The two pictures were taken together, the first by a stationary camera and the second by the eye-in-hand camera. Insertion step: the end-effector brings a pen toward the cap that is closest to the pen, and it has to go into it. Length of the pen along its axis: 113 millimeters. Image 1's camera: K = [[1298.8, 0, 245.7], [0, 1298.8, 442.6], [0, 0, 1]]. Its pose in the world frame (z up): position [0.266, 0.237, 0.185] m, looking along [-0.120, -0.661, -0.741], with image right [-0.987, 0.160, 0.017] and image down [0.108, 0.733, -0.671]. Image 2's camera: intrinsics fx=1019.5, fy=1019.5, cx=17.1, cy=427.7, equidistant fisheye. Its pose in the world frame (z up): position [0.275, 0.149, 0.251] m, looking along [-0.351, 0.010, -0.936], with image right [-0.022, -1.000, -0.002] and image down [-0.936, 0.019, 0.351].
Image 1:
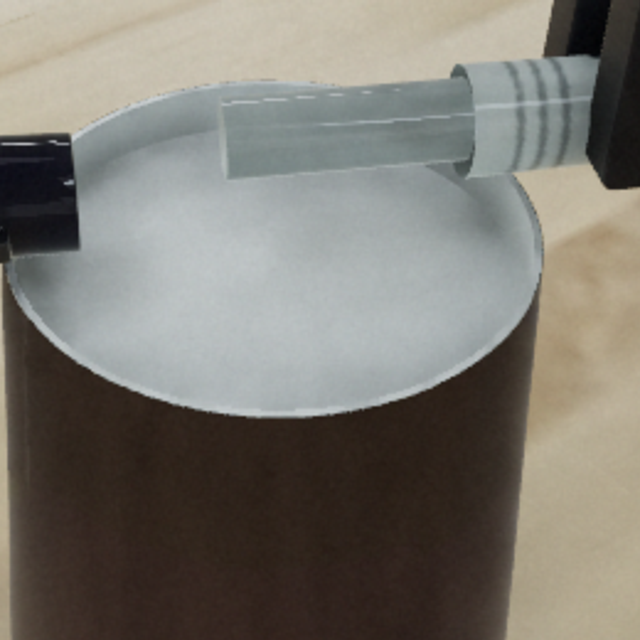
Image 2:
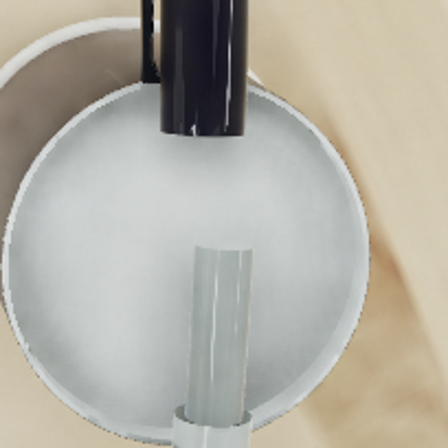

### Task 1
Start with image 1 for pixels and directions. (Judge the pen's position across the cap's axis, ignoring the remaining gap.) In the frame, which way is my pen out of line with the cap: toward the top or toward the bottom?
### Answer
top

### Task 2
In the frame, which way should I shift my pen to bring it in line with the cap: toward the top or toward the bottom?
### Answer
bottom

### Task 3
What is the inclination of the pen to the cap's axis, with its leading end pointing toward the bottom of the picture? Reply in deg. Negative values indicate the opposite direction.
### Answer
+1

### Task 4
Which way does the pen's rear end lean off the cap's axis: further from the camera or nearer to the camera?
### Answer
Nearer

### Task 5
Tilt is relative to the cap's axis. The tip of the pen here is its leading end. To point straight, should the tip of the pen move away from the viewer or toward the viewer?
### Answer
toward
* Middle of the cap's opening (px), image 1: (76, 192)
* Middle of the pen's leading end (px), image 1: (222, 139)
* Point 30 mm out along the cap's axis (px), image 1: (349, 174)
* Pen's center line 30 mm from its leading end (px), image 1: (490, 116)
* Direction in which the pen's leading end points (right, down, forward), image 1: [-0.99, 0.10, -0.08]
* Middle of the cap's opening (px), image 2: (202, 134)
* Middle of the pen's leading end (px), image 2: (223, 245)
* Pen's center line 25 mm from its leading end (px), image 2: (214, 405)
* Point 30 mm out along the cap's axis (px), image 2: (194, 327)
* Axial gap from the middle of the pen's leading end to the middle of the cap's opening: 1.6 cm
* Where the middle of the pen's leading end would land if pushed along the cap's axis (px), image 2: (228, 136)
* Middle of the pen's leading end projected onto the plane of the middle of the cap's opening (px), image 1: (72, 148)

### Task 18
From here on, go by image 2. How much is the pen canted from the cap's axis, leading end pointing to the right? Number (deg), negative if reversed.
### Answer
0

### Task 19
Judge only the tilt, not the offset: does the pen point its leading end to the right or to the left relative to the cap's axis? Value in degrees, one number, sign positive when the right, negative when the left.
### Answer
0
